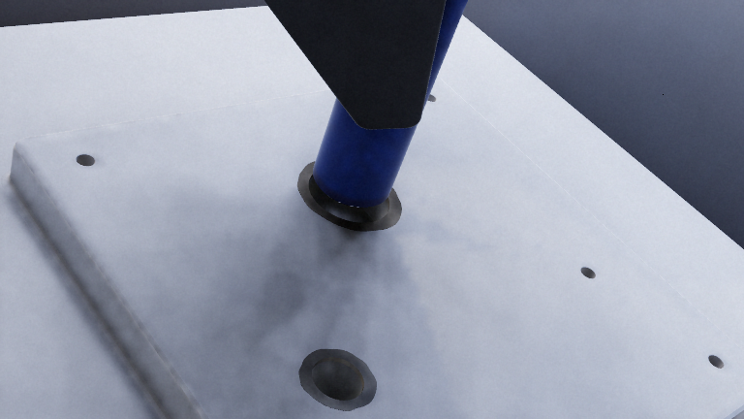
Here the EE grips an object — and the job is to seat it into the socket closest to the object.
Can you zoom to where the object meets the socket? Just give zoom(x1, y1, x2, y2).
zoom(260, 100, 410, 250)
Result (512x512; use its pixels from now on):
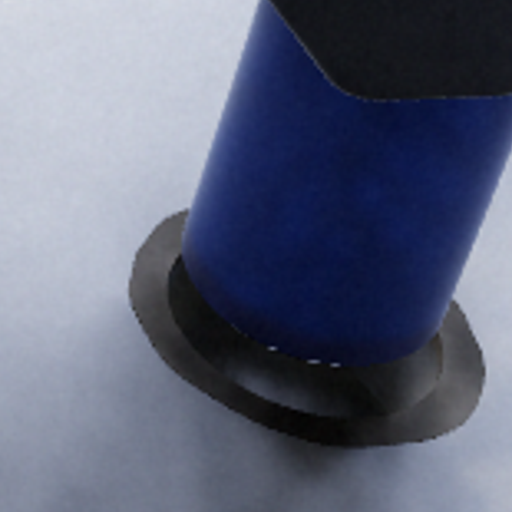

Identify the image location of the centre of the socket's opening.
(306, 320)

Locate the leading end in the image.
(313, 276)

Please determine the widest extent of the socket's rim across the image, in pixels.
288 px

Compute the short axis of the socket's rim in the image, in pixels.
168 px

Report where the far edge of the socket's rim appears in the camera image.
(336, 243)

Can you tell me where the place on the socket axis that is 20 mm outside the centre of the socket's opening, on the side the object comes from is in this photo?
(414, 48)

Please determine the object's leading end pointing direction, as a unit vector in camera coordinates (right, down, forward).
[-0.28, 0.71, 0.64]

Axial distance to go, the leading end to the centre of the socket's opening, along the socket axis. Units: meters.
0.0032 m

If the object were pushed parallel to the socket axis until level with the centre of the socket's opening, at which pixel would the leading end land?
(296, 318)

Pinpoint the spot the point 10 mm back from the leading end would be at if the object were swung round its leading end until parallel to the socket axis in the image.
(366, 141)

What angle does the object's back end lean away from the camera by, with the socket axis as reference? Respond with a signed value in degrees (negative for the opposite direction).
-3.7

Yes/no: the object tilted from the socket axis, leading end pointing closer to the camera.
No

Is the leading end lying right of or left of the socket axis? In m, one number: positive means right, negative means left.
-0.0006

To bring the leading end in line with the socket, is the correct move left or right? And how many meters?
Right, 0.0006 m

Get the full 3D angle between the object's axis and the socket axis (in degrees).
3.9°
